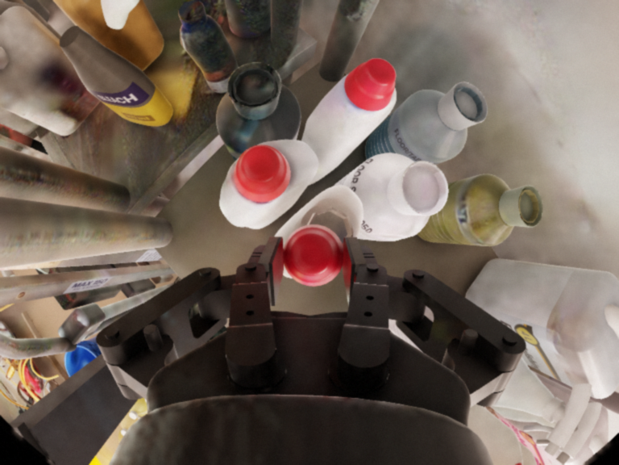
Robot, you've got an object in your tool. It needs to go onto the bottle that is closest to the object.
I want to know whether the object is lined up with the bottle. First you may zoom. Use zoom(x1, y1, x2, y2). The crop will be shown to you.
zoom(240, 180, 400, 340)
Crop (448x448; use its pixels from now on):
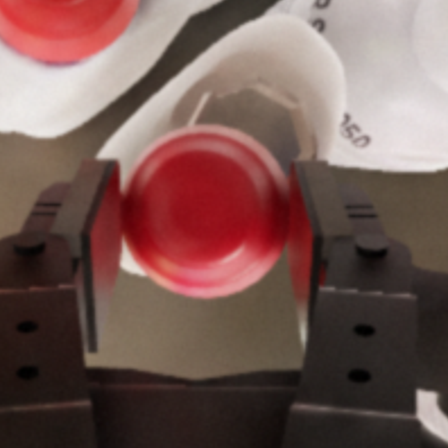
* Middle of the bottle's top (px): [254, 145]
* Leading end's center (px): [205, 211]
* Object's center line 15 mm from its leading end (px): [202, 210]
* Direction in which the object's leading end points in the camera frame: [0.05, 0.09, 1.00]
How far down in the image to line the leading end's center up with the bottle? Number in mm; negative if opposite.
-13.2
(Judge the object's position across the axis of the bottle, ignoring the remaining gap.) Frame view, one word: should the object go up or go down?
up
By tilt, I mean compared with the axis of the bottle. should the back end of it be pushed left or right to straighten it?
right
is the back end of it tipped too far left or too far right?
left
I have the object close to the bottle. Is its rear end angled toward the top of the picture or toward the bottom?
Top
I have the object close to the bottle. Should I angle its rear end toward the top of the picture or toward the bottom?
Bottom
